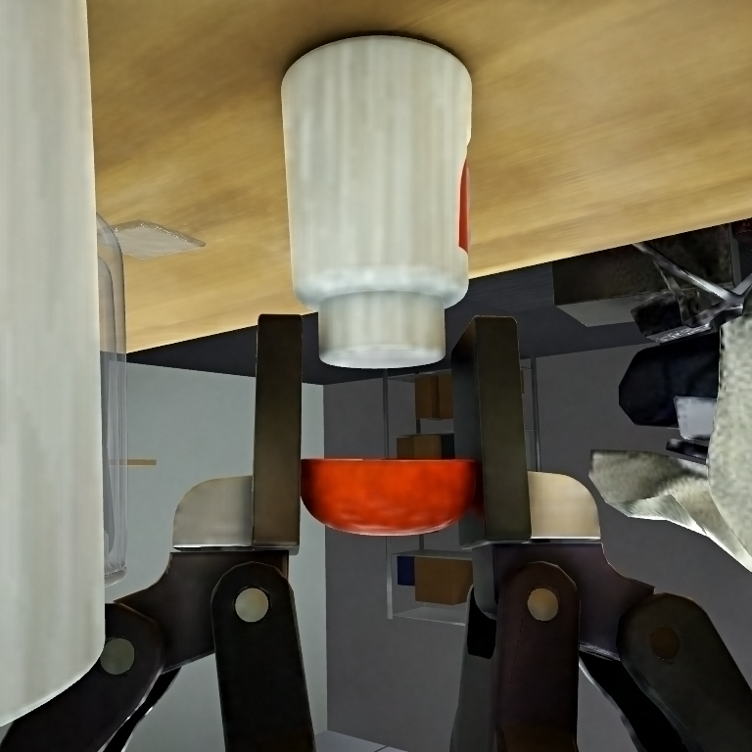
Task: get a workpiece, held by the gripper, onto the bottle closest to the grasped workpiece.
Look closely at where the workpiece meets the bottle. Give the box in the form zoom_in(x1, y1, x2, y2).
zoom_in(270, 300, 540, 570)
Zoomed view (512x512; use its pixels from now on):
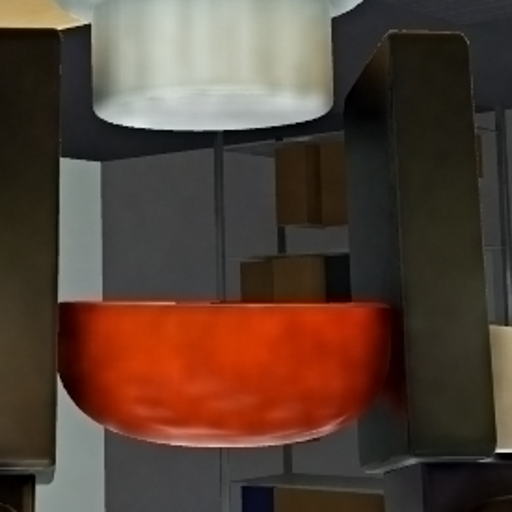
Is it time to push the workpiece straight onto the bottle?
No. Move the workpiece 2.8 mm further from the camera. Then slide it straight on.
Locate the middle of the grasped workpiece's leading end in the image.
[222, 302]
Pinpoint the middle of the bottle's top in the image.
[213, 114]
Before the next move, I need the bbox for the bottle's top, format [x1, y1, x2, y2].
[94, 94, 334, 131]
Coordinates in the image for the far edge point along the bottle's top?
[214, 132]
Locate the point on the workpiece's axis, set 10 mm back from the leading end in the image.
[222, 417]
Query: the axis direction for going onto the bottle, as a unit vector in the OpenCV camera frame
[-0.02, -0.99, 0.13]
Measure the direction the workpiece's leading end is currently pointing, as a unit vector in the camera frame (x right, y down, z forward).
[0.00, -0.99, 0.10]
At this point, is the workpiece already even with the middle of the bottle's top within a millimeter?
no
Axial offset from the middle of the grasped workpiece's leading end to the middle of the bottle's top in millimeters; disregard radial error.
17.2 mm
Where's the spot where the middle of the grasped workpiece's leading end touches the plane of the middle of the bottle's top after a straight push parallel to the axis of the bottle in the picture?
[218, 109]
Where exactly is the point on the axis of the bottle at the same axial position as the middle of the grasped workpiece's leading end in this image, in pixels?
[217, 303]
